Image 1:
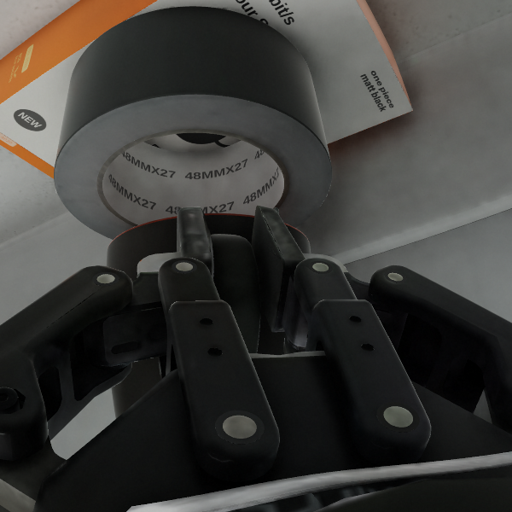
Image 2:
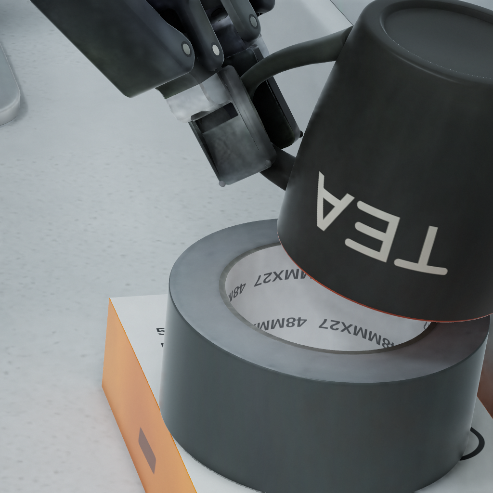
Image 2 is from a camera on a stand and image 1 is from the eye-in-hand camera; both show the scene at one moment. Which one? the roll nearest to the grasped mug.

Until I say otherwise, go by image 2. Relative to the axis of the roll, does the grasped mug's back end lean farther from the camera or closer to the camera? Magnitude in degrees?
1 degree closer
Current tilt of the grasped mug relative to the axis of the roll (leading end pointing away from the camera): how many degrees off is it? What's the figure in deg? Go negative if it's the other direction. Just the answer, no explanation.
1
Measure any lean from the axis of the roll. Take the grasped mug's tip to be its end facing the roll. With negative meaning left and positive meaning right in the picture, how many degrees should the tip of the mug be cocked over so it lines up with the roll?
7°
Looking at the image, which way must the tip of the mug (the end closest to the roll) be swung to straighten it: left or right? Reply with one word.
right
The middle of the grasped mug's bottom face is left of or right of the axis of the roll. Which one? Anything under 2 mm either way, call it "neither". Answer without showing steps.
right
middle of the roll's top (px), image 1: (193, 191)
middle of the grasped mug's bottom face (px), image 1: (208, 253)
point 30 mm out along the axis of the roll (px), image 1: (194, 255)
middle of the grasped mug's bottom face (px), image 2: (396, 253)
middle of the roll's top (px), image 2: (330, 294)
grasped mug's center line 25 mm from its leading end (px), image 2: (414, 193)
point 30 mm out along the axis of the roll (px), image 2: (340, 220)
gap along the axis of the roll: 18.9 mm
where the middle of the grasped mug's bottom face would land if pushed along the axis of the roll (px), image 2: (388, 299)
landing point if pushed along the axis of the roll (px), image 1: (207, 216)
